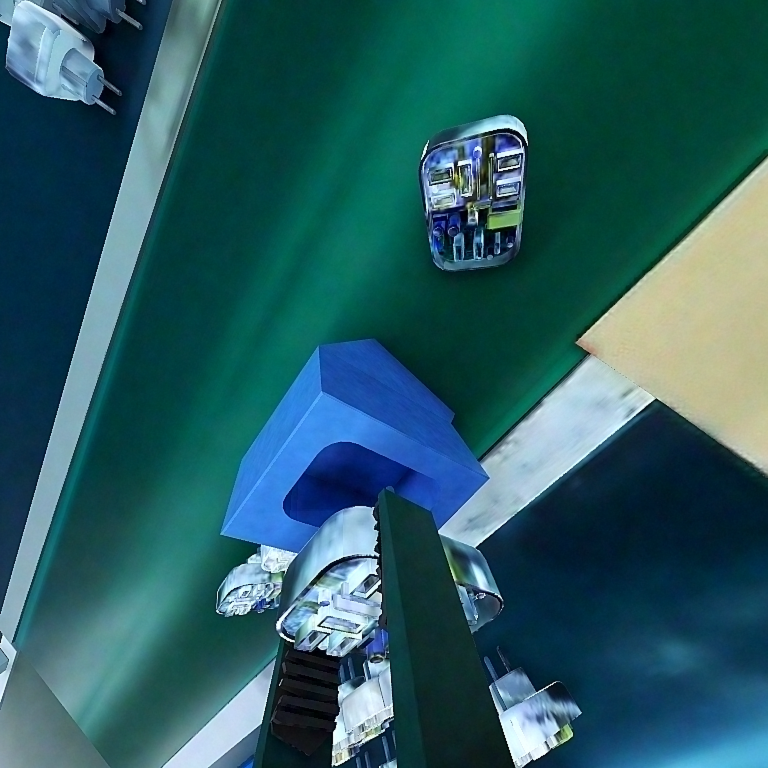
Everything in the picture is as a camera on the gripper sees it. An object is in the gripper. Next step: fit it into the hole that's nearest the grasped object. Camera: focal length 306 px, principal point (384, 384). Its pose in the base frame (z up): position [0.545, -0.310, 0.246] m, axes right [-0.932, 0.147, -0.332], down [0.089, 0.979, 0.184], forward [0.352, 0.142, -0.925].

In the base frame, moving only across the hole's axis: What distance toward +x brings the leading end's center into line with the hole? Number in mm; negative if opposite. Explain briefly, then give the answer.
Move to the right ≈ -6.6 mm, along [-0.88, -0.06, -0.47]
Move further from the camera ≈ -0.6 mm, along [0.12, 0.94, -0.33]
x: -6.6 × -0.88 + -0.6 × 0.12 = 5.7 mm
So: 5.7

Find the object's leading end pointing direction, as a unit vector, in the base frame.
[0.38, -0.35, -0.86]

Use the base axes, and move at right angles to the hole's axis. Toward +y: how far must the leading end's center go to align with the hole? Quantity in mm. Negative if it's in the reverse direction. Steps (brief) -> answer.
Move to the right ≈ -6.6 mm, along [-0.88, -0.06, -0.47]
Move further from the camera ≈ -0.6 mm, along [0.12, 0.94, -0.33]
y: -6.6 × -0.06 + -0.6 × 0.94 = -0.2 mm
So: -0.2

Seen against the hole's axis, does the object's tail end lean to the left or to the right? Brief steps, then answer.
Leading end at (379, 498)
10 mm back along its center line: (381, 513)
If it were straight, that would be at (382, 513)
The difference has a component of 1.7 px to the left
At about 1.9 px/mm, that's 1.7 / 1.9 = 0.9 mm
Its tail end leans asin(0.9 / 10) = 5° that way, so its leading end points to the right
So: Left

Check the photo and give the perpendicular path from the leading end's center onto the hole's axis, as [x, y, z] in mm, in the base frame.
[5.7, -0.1, 3.3]

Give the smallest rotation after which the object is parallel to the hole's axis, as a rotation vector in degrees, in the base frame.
[-1, -5, 2]
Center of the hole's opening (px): (367, 499)
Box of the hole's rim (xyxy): [272, 432, 451, 549]
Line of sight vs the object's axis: 49 degrees
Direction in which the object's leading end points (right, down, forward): [-0.12, -0.46, 0.88]
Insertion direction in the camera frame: [-0.21, -0.45, 0.87]

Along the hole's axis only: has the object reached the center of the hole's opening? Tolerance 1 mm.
Yes
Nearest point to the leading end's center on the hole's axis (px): (367, 500)
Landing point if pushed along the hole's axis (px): (378, 497)
